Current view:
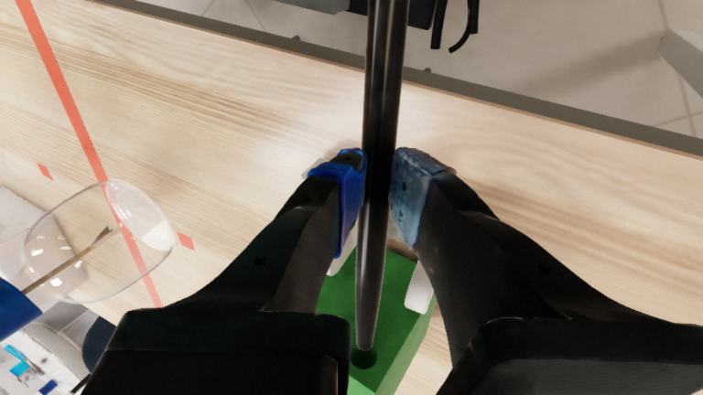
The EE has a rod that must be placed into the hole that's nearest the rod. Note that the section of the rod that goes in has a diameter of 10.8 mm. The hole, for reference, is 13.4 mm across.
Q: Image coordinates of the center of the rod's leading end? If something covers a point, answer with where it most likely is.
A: (364, 346)
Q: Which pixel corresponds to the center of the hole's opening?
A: (363, 354)
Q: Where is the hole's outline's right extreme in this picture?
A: (377, 356)
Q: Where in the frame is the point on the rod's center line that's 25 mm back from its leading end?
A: (367, 304)
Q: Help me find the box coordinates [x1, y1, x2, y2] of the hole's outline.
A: [349, 341, 377, 369]
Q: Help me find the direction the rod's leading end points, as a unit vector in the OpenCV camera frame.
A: [-0.03, 0.90, 0.43]
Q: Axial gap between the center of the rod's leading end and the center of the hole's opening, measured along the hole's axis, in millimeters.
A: 7.6 mm
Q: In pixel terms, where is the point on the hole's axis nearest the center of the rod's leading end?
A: (364, 346)
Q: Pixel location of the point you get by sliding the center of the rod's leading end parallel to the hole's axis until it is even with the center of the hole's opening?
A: (363, 355)
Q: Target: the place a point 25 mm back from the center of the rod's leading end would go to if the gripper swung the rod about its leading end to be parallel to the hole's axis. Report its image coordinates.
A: (367, 313)
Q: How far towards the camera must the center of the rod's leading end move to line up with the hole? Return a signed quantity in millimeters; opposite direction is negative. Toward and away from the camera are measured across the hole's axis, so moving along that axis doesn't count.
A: -0.3
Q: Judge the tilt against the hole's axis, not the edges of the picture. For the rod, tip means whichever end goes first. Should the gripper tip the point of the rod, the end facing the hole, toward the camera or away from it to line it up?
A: Away from it
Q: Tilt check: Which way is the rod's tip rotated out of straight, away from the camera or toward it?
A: The tip is rotated 12° toward the camera.
